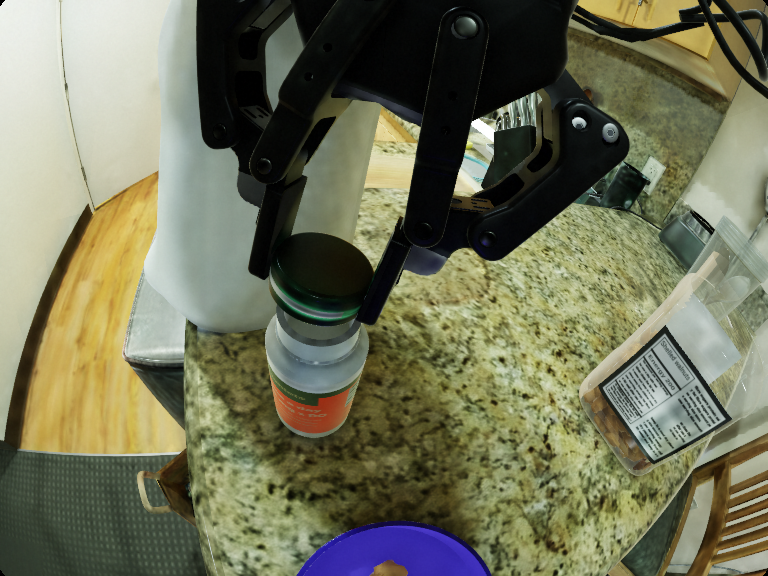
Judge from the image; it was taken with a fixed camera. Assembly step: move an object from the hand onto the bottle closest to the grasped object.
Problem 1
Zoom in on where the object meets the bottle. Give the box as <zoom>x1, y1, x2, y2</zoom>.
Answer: <zoom>230, 220, 400, 390</zoom>
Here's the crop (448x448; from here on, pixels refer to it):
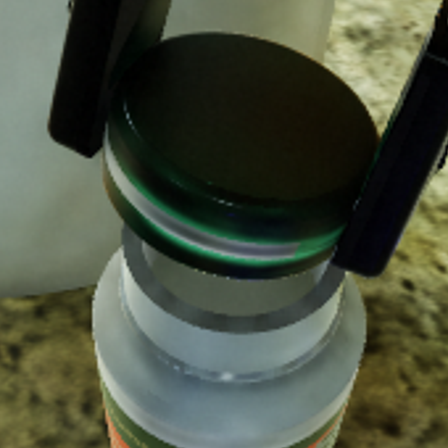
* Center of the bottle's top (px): (236, 236)
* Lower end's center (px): (230, 179)
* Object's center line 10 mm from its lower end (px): (246, 129)
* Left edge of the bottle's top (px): (122, 225)
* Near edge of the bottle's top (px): (229, 334)
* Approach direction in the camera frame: [-0.21, 0.68, 0.70]
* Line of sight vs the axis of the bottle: 39.3 deg
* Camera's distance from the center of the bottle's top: 14.1 cm
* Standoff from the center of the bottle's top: 14 mm
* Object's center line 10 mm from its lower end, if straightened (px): (234, 131)
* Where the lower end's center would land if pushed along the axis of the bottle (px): (225, 235)
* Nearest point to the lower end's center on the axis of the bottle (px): (242, 179)

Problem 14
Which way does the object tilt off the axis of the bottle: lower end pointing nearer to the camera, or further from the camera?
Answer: Nearer

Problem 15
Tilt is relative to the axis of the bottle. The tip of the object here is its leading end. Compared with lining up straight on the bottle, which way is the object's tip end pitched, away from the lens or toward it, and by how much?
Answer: Toward the lens, 4.4°

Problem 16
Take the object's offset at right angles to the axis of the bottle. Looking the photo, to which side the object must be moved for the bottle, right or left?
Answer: Right

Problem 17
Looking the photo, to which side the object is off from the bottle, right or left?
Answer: Left

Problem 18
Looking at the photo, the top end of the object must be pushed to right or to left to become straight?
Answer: left
